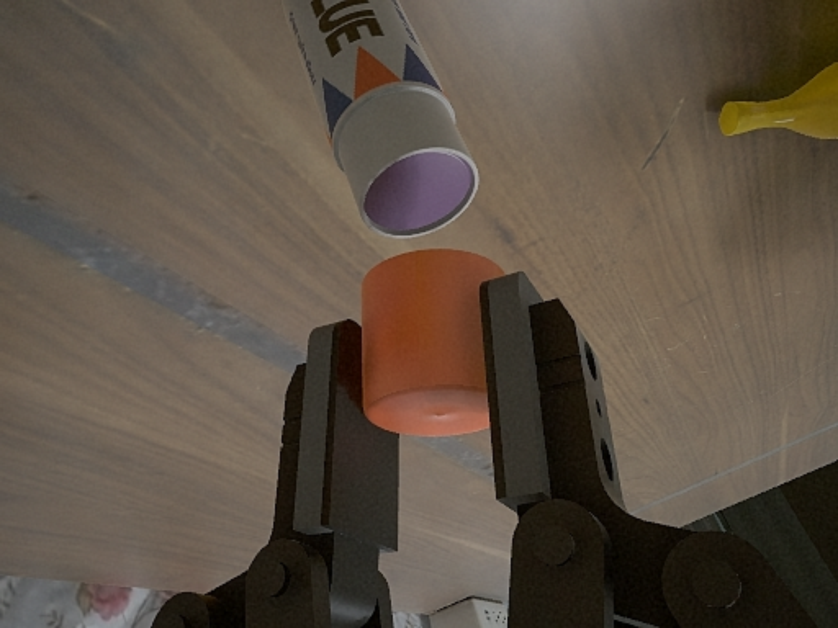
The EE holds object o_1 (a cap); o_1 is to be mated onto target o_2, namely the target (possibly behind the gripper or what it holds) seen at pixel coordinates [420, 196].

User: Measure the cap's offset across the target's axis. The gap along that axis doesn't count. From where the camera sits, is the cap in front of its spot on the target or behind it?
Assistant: behind
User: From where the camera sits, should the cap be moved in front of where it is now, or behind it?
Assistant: in front
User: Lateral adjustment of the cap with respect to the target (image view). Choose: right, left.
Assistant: Right
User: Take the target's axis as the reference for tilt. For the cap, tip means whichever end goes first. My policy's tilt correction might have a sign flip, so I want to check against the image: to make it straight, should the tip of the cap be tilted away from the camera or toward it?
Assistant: The tip should be tilted away from the camera.
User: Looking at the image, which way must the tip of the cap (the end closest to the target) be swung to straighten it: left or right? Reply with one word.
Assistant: left
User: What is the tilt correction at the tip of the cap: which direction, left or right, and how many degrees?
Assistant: Left, 16.5°
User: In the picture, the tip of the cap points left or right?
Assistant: right
